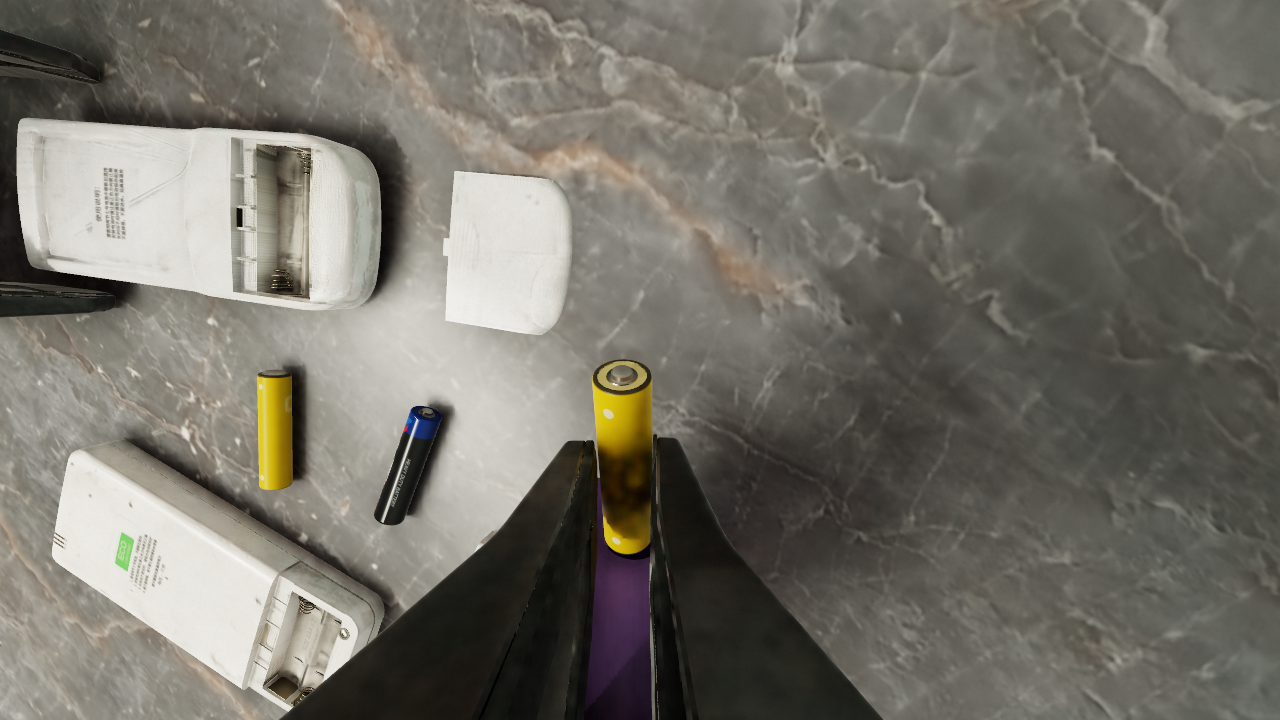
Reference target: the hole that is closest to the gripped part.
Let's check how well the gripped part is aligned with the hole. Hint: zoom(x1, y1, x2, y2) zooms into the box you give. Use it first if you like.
zoom(510, 430, 740, 660)
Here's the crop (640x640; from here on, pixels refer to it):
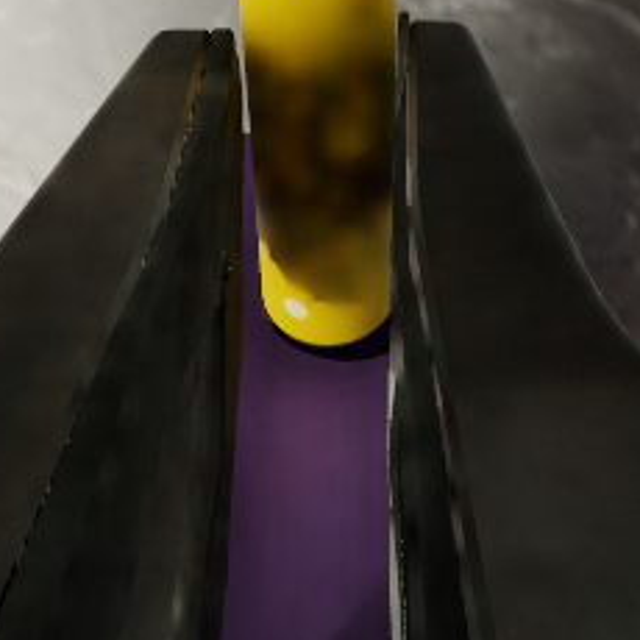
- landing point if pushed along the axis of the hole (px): (330, 317)
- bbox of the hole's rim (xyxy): [254, 200, 443, 361]
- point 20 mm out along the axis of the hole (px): (344, 102)
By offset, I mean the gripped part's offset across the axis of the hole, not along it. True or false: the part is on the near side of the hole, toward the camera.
True
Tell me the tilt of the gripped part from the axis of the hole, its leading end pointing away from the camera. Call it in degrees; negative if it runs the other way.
-1.5
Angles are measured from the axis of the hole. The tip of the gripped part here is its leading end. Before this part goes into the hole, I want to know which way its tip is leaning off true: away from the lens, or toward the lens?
Toward the lens
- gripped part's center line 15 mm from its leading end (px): (324, 163)
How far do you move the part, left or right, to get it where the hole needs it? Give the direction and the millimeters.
1.5 mm right
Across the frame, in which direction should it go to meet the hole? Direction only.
right
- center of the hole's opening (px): (348, 277)
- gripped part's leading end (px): (330, 298)
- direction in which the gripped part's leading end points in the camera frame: [0.01, 0.82, 0.57]
